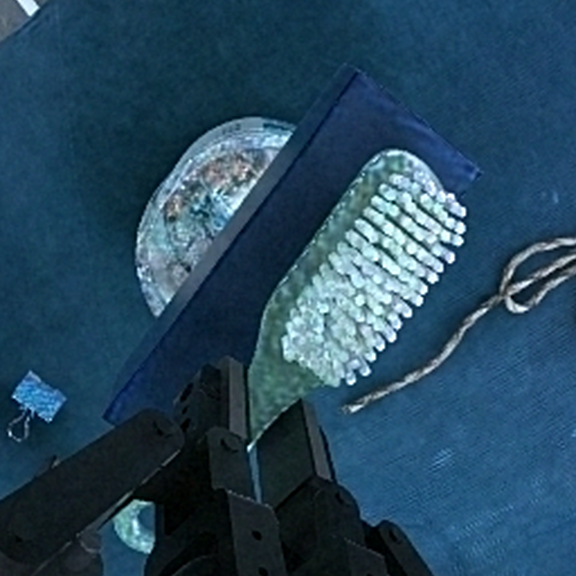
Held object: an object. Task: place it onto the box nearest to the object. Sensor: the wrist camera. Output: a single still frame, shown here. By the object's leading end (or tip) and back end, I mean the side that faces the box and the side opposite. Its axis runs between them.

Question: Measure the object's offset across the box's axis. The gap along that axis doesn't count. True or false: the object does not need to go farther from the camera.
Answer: True
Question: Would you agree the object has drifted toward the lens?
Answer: No
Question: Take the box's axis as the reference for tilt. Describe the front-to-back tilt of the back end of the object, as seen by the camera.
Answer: Leaning toward the camera
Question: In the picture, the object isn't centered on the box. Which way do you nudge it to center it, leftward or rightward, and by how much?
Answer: Rightward, 5 mm
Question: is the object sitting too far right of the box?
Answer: no
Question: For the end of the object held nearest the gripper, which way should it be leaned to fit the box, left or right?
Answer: left
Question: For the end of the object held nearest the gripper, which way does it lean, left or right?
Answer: right
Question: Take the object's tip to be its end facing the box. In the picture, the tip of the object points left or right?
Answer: left
